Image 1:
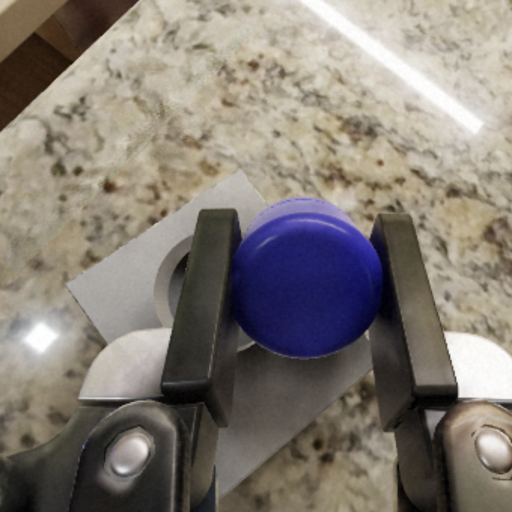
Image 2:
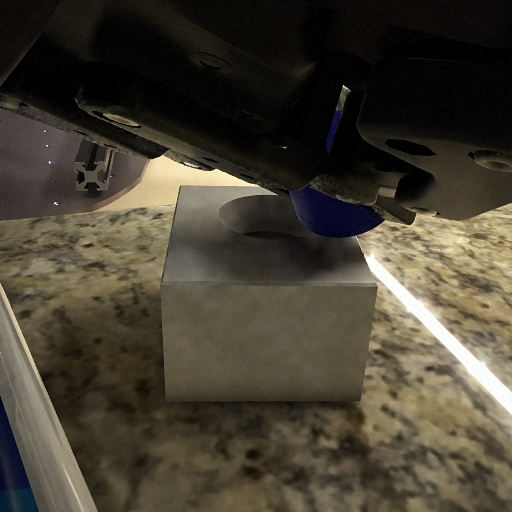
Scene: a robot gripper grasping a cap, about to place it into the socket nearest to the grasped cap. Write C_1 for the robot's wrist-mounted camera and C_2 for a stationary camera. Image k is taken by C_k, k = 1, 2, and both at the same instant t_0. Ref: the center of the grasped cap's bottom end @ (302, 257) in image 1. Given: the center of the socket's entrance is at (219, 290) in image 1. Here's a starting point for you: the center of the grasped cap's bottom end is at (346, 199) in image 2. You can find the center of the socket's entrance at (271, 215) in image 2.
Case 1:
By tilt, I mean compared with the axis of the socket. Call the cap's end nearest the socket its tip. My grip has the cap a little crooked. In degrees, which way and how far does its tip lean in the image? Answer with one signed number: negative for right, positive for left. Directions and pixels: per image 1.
-3°
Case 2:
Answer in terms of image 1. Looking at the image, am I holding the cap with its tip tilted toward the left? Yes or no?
No
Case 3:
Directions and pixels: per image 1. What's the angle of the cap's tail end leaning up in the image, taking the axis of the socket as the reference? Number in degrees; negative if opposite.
-28
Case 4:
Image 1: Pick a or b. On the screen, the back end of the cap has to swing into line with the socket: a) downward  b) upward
b
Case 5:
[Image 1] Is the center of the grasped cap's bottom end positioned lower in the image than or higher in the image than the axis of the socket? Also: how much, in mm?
Higher, 7.6 mm
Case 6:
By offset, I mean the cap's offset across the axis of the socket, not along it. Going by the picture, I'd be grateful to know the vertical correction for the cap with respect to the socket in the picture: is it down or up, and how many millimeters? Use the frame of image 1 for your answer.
Down, 7.6 mm
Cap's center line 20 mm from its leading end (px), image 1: (306, 292)
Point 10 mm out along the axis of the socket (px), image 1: (213, 287)
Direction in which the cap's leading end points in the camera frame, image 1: [-0.04, -0.32, 0.95]
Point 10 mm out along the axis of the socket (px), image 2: (272, 184)
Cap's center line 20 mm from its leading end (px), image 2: (333, 147)
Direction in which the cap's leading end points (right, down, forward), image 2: [0.28, 0.62, 0.73]
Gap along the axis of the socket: 8.3 mm
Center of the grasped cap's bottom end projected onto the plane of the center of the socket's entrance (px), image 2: (343, 225)
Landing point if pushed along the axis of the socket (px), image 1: (298, 262)
